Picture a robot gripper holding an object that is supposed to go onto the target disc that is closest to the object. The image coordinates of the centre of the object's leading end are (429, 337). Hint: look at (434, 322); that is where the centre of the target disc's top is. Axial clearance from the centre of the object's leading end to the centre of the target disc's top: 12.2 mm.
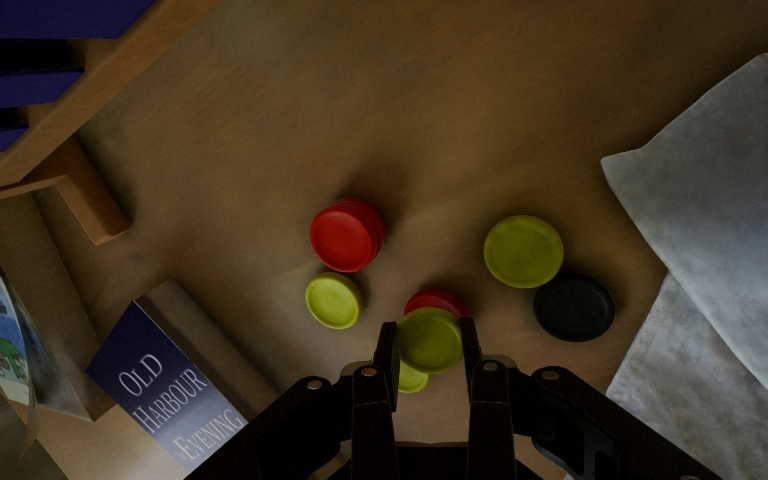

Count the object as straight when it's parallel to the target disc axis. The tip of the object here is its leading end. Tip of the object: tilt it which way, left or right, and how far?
13.3° to the right

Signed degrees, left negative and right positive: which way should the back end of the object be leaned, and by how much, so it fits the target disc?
-13.3°

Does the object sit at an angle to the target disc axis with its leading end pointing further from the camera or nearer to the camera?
further

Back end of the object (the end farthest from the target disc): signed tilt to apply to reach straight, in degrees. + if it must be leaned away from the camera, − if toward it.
9.7°
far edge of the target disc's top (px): (423, 346)
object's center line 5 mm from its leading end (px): (430, 343)
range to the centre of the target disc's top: 21.7 cm
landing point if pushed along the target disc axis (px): (436, 323)
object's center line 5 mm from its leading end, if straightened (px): (426, 344)
